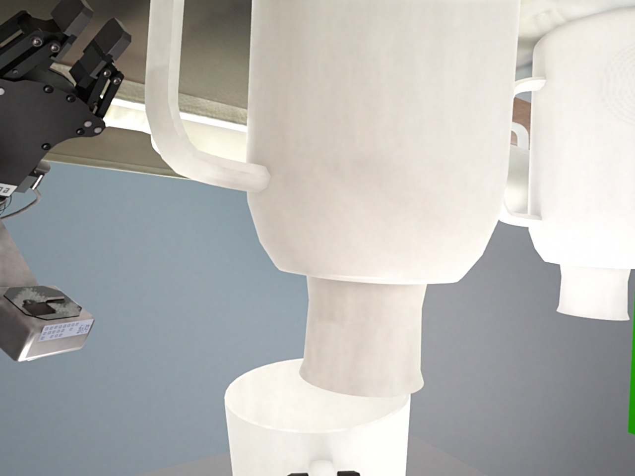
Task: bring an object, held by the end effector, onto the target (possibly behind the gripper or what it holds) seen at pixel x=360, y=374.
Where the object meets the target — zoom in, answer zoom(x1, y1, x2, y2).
zoom(100, 136, 440, 476)
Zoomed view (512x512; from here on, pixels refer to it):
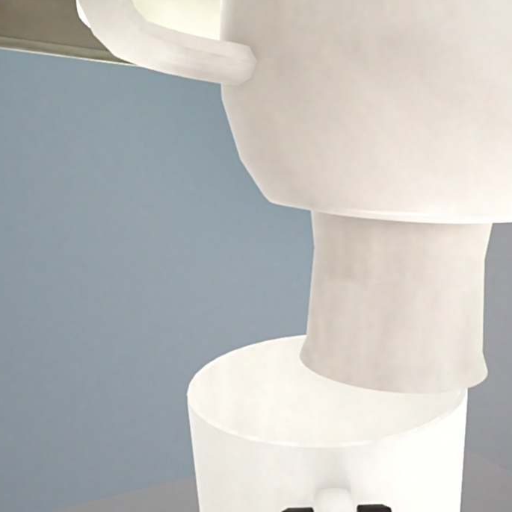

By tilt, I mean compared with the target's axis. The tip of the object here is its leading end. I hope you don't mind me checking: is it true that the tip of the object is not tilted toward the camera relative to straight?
No

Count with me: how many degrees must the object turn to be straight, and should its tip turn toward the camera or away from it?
4 degrees, away from the camera.

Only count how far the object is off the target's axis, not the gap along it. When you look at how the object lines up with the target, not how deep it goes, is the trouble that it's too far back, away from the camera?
No

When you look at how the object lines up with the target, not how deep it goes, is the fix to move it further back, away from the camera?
Yes

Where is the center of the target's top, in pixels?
(391,359)

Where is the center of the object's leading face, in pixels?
(327,378)

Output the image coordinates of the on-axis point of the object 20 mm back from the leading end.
(328,437)

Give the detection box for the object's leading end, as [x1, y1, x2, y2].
[187, 334, 466, 447]

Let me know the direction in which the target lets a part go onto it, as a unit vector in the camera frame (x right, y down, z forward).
[0.06, -1.00, 0.01]

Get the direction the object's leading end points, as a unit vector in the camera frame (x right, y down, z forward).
[-0.02, -1.00, -0.05]

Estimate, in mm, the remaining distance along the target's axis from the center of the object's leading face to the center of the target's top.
7.4 mm

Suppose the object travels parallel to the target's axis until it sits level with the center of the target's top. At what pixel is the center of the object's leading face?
(328,356)
